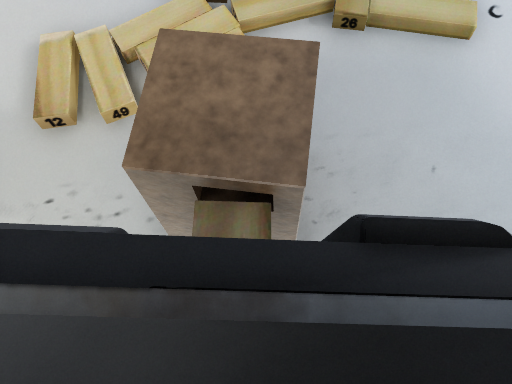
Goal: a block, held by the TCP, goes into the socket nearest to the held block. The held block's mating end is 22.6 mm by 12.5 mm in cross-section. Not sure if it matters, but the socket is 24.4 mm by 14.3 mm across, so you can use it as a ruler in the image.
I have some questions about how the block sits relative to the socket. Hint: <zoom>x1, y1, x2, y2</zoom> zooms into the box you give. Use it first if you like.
<zoom>150, 130, 320, 300</zoom>
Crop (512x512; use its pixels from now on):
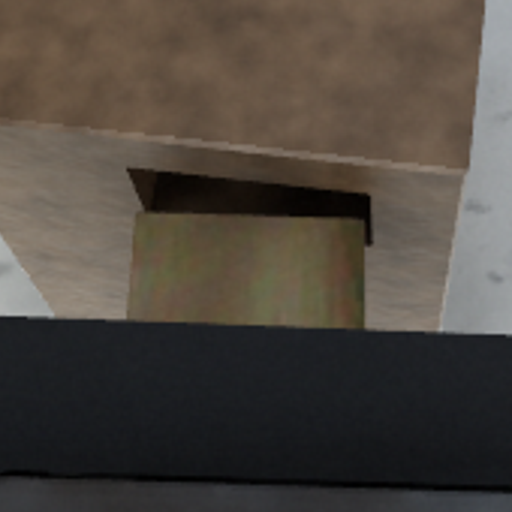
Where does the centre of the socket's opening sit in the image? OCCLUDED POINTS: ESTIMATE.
(253,208)
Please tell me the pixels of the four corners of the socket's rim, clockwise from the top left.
(125,166), (372,194), (371,246), (147,220)
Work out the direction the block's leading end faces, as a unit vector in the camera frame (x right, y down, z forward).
[0.01, -0.89, 0.45]
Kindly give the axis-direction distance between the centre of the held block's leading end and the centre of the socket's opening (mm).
3.5
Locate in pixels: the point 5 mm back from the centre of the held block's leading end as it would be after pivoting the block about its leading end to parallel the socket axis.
(243,287)
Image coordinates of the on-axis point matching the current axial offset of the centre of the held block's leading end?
(248,240)
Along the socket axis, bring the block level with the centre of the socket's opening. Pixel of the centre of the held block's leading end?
(256,208)
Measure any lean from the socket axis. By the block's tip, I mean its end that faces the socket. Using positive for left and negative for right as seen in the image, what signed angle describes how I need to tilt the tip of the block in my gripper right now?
-6.6°
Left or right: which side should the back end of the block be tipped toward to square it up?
Left
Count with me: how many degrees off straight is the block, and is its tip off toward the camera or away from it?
4.8 degrees, away from the camera.
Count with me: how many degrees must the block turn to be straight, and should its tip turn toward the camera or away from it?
4.8 degrees, toward the camera.
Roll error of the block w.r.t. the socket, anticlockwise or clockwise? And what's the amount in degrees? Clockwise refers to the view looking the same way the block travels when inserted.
4.3° clockwise
